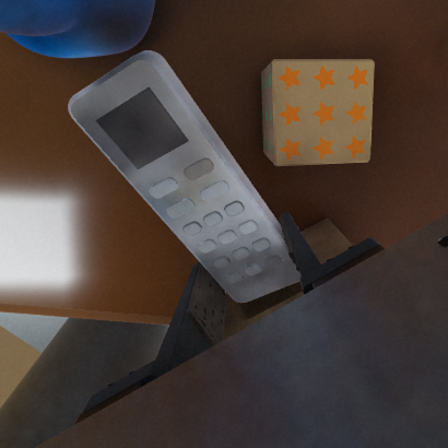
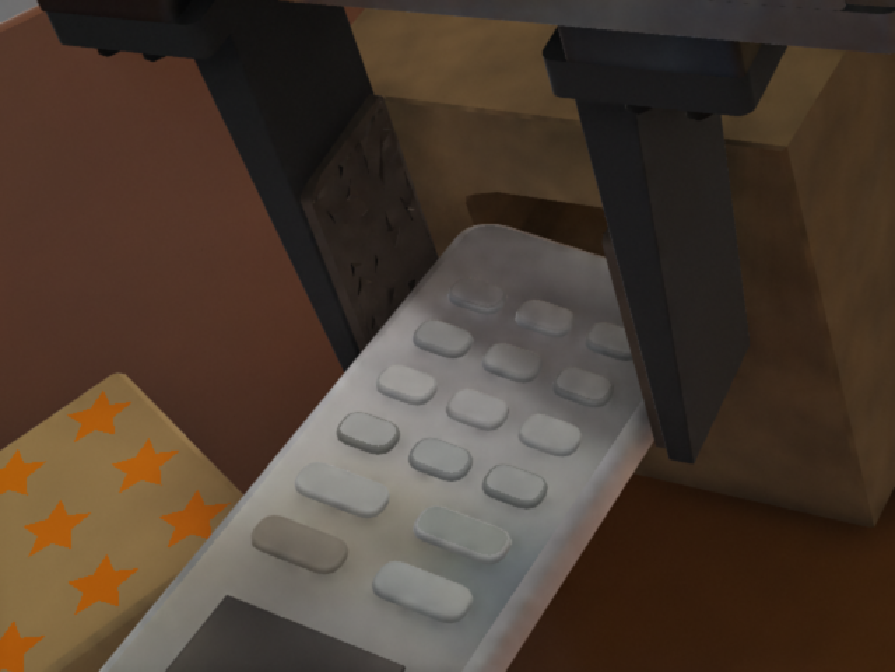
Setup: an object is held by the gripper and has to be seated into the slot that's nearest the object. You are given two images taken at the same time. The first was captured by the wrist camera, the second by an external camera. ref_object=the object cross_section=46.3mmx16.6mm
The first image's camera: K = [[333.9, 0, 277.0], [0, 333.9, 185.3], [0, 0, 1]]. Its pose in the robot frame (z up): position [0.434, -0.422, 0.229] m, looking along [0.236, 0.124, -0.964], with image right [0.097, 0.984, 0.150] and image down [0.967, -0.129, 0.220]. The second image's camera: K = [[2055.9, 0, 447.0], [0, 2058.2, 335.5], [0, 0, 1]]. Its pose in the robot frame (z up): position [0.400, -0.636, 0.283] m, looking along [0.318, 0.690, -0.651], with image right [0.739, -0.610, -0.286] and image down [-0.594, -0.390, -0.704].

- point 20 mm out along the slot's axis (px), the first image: [260, 264]
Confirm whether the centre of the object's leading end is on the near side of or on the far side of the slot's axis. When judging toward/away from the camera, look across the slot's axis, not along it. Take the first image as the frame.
far side
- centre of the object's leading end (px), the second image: [594, 281]
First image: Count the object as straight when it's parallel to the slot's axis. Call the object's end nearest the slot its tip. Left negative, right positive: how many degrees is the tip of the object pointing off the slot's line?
7°
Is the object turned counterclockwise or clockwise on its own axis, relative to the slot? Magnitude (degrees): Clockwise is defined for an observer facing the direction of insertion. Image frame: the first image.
15° clockwise
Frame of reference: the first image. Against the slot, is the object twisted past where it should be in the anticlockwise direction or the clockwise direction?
clockwise
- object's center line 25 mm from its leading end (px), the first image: [250, 255]
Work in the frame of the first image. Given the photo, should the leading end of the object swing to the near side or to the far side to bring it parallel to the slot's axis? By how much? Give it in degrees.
10° to the near side
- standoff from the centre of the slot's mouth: 3 mm
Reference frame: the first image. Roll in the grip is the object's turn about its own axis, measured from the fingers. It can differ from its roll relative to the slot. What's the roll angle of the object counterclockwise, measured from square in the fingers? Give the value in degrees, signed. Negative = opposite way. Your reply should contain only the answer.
-12
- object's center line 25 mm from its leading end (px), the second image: [533, 365]
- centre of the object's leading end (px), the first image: [273, 284]
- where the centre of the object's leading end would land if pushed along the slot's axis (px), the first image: [275, 288]
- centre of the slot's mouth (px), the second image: [599, 250]
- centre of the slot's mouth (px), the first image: [276, 293]
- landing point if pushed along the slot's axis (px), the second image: [603, 268]
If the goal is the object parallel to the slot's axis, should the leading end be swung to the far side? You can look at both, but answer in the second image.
no
